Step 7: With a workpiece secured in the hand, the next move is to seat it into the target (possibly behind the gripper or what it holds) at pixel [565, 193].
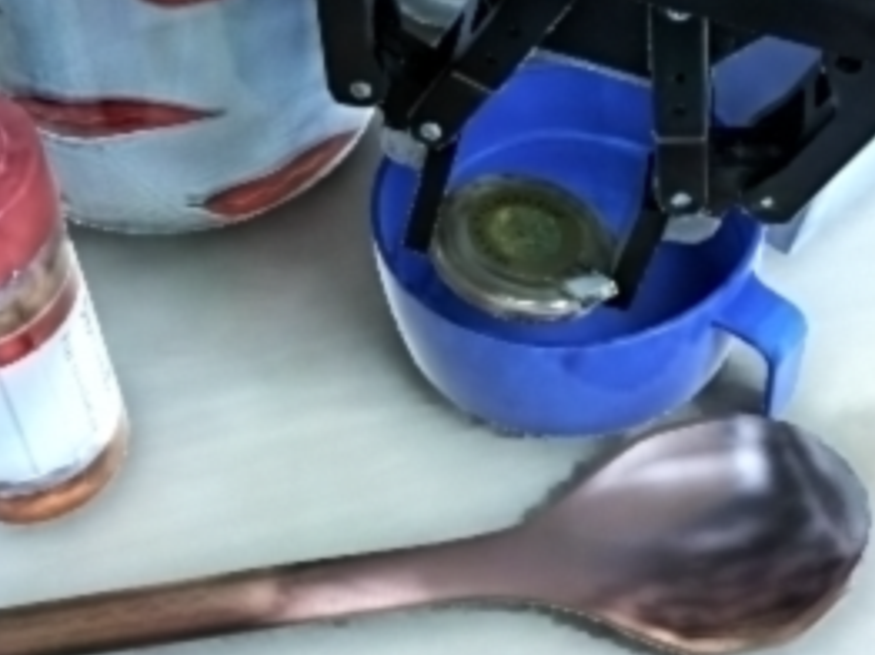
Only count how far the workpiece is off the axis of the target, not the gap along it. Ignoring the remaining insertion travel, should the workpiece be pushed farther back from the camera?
Yes.
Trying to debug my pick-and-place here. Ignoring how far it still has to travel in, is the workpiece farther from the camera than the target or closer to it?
Closer
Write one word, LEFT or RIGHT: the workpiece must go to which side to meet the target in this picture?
RIGHT
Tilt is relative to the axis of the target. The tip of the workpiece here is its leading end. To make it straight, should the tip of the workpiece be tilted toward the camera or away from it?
The tip should be tilted 3.5° away from the camera.
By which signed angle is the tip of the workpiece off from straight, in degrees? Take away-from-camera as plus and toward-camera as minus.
-3.5°
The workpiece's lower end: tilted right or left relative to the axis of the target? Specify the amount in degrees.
Left, 14.3°
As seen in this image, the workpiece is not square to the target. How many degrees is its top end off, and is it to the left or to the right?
14.3 degrees, to the right
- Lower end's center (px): (521, 252)
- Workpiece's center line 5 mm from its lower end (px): (525, 239)
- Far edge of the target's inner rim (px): (559, 65)
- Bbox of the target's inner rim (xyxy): [381, 65, 756, 338]
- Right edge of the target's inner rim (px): (757, 186)
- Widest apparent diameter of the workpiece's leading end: 194 px
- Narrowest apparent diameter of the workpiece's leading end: 133 px
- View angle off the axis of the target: 43.3°
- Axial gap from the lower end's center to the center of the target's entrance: 14.4 mm
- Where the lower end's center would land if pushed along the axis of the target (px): (523, 289)
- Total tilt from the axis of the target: 14.7°
